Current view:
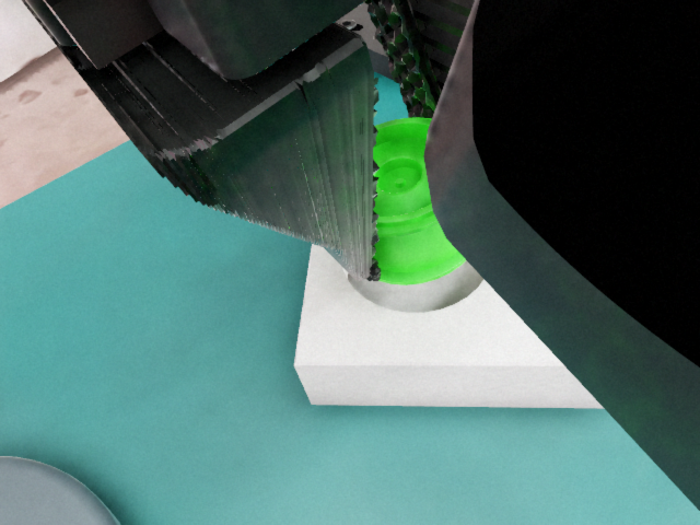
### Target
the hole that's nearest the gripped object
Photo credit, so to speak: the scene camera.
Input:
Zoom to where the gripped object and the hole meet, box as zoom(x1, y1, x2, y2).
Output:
zoom(270, 30, 590, 350)
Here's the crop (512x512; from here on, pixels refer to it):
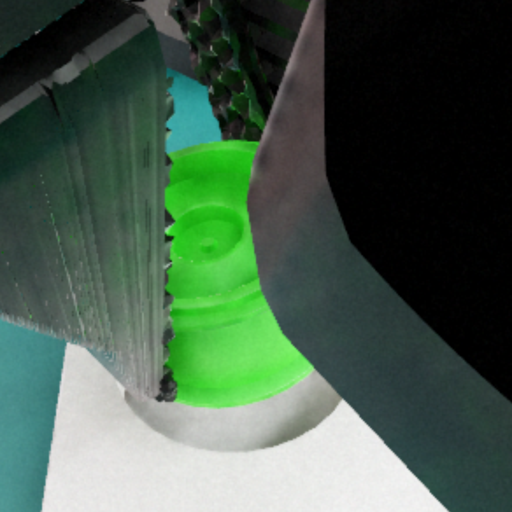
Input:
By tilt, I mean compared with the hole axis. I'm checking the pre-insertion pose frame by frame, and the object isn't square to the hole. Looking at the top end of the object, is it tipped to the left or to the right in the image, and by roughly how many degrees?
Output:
To the left, about 8°
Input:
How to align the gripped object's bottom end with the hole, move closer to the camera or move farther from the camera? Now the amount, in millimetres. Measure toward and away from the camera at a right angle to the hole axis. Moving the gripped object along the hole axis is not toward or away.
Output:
Closer, 0.1 mm
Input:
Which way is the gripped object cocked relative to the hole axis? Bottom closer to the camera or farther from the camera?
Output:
Farther
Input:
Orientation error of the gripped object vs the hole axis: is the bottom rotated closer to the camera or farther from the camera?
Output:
Farther
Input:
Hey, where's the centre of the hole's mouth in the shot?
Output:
(231, 352)
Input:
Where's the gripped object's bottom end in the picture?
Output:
(229, 319)
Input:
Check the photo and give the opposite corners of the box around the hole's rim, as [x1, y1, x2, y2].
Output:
[114, 269, 355, 452]
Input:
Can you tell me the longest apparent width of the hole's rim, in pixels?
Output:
241 px
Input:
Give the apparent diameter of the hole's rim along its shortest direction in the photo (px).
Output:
182 px
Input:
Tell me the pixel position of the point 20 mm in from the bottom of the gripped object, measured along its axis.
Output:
(204, 228)
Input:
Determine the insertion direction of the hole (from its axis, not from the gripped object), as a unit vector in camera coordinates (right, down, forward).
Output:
[0.12, 0.62, 0.77]
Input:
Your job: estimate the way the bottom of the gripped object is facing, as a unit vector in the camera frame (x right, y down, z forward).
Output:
[0.27, 0.57, 0.78]
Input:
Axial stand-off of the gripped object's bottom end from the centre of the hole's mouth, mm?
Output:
7.8 mm
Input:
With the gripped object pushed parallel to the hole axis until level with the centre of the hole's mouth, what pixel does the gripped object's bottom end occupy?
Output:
(230, 351)
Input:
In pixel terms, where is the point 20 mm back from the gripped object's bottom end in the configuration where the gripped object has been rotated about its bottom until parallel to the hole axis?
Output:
(225, 219)
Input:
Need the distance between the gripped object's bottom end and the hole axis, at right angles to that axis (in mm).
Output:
0.3 mm
